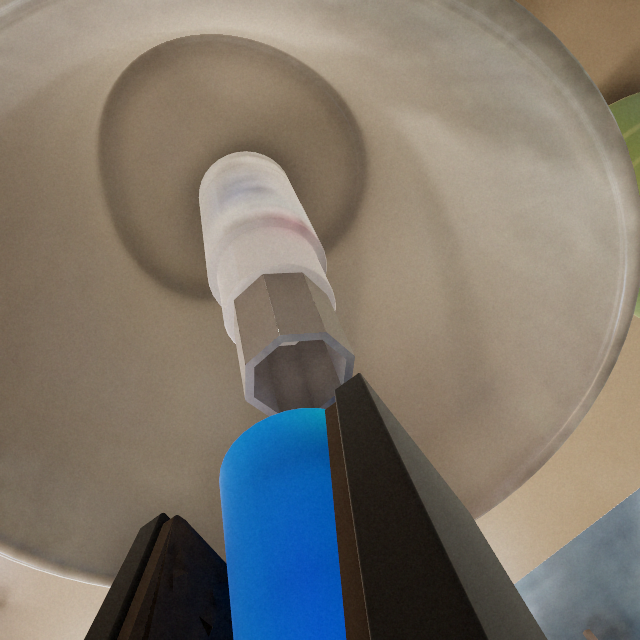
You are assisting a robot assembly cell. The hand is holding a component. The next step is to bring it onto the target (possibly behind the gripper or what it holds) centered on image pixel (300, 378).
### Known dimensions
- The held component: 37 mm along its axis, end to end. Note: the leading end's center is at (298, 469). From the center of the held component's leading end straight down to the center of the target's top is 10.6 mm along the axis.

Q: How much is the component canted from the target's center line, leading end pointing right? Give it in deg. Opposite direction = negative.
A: -1
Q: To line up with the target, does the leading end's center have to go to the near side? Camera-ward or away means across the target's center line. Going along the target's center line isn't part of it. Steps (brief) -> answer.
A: Leading end at (298, 469), target at (300, 378)
Gap along the axis ≈ 10.6 mm
Pushed straight on, it lands at (286, 421)
Its miss has a component of 37.3 px to the far side
Scale that way ≈ 4.46 px/mm
Offset = 37.3 / 4.46 = 8.4 mm
So: Yes
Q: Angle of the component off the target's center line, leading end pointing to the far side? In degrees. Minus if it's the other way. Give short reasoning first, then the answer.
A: If it were straight, the component would be seen about 50° from end-on
It's seen about 46° from end-on
Its tail end leans 50 - 46 = 4° to the near side, so its leading end points to the far side
So: 4
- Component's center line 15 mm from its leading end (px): (319, 550)
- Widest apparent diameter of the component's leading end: 157 px
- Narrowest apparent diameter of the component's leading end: 112 px
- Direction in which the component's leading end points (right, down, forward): [-0.22, -0.48, 0.85]
